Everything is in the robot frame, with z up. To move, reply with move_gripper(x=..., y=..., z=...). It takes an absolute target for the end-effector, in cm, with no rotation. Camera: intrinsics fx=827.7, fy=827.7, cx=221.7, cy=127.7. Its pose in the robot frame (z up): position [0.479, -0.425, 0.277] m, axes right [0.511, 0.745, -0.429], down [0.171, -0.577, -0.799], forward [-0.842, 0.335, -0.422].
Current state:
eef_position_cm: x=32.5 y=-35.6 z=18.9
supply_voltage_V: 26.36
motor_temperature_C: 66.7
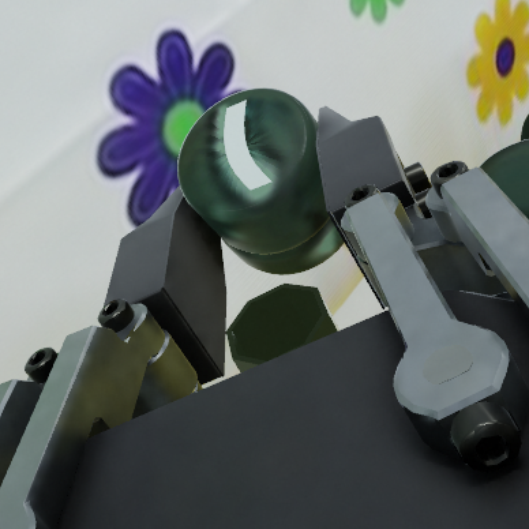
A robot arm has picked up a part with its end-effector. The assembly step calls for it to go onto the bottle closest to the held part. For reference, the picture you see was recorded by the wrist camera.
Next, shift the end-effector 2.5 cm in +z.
move_gripper(x=32.5, y=-35.6, z=21.4)

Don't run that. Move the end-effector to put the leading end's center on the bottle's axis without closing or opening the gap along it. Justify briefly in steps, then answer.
Now at x=32.5 y=-35.6 z=18.9
Move by x=-0.5 y=-1.5 z=0.0
x: 32.5 - 0.5 = 32.0
y: -35.6 - 1.5 = -37.1
z: 18.9 + 0.0 = 18.9
Answer: move_gripper(x=32.0, y=-37.1, z=18.9)
